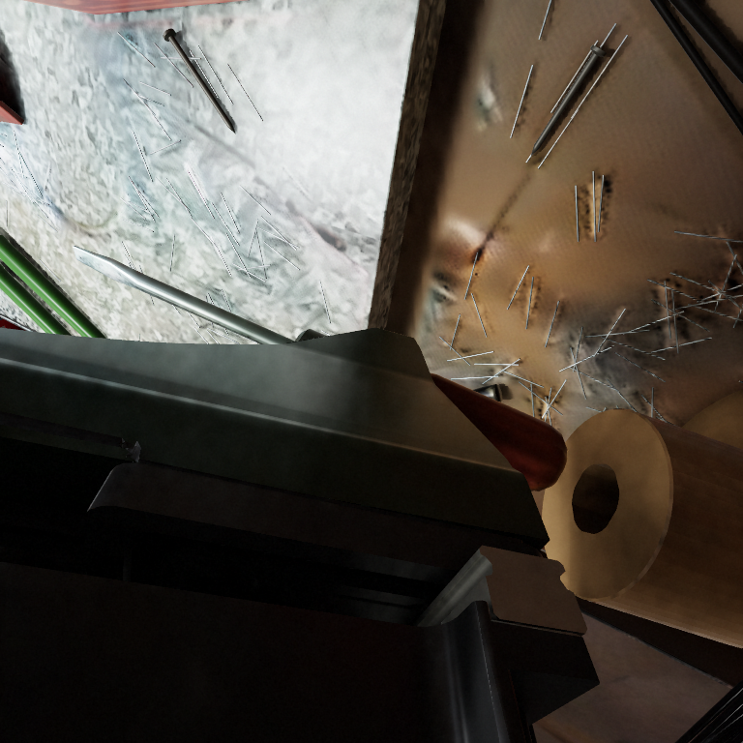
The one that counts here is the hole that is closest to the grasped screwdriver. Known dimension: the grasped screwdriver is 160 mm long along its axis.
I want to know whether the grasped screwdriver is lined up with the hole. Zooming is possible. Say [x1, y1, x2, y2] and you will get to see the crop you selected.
[493, 360, 743, 610]
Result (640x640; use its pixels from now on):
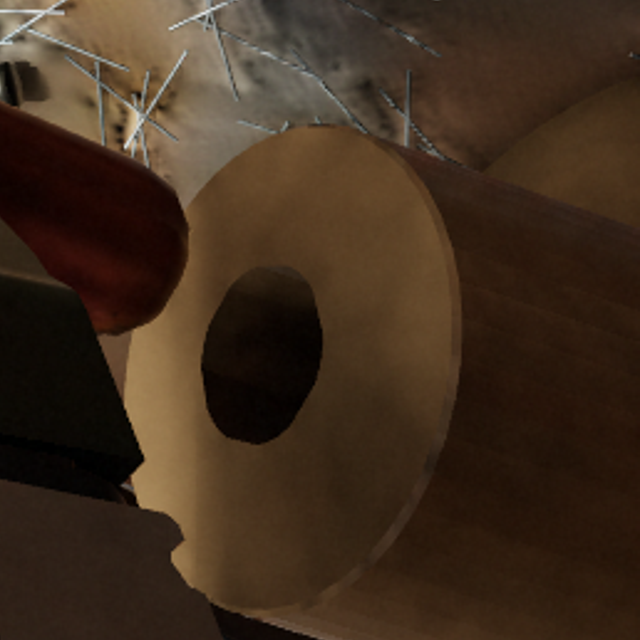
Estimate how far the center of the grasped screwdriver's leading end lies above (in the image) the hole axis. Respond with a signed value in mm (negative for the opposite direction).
+5.1
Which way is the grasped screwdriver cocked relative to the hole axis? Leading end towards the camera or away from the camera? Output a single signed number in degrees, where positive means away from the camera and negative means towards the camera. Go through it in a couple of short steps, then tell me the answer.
Leading end at [166, 274]
10 mm back along its center line: [82, 237]
If it were straight, that would be at [84, 247]
The difference has a component of 6.0 px away from the camera
At about 4.21 px/mm, that's 6.0 / 4.21 = 1.4 mm
Its rear end leans asin(1.4 / 10) = 8° that way, so its leading end points towards the camera
So: -8
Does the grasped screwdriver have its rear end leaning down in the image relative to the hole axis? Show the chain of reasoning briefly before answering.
Leading end at [166, 274]
10 mm back along its center line: [82, 237]
If it were straight, that would be at [84, 247]
The difference has a component of 8.9 px up in the image
At about 8.97 px/mm, that's 8.9 / 8.97 = 1.0 mm
Its rear end leans asin(1.0 / 10) = 6° that way, so its leading end points down in the image
So: no
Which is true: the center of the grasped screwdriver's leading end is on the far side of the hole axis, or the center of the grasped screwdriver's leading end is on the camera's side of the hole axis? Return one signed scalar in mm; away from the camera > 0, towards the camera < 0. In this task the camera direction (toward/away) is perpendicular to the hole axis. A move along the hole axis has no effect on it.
-7.2
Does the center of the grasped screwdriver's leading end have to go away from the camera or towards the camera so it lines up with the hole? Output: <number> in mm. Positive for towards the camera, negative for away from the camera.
-7.2
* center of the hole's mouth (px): [257, 351]
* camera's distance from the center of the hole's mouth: 15.4 cm
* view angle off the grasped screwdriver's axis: 69 degrees
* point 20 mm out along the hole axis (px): [103, 300]
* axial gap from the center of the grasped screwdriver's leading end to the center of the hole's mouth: 17.5 mm
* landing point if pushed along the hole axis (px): [308, 322]
